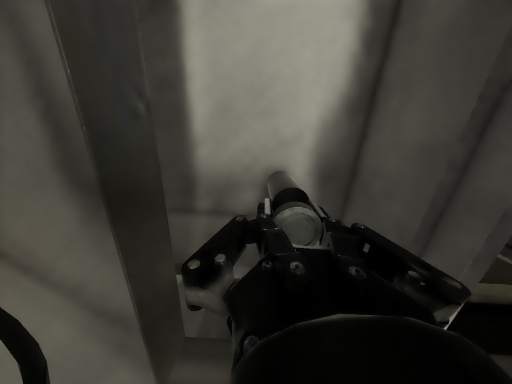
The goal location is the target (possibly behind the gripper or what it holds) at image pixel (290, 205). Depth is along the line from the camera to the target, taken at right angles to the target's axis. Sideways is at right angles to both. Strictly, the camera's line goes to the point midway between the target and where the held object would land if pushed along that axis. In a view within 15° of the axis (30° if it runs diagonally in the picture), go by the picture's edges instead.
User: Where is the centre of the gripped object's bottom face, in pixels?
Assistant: (293, 223)
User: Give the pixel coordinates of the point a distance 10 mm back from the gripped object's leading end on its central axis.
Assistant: (295, 229)
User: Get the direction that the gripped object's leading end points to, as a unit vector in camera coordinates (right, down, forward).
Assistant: [0.06, -0.28, 0.96]
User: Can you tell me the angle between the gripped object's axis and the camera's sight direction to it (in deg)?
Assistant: 29°
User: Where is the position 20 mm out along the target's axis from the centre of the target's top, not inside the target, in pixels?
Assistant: (294, 213)
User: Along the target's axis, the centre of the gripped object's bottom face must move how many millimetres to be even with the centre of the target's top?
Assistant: 35.0 mm
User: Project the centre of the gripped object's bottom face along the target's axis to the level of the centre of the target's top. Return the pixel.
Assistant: (286, 206)
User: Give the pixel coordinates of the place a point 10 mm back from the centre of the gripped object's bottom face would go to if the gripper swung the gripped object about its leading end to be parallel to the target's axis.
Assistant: (295, 229)
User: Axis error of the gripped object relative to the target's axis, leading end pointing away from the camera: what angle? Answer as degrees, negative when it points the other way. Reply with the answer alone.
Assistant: 3
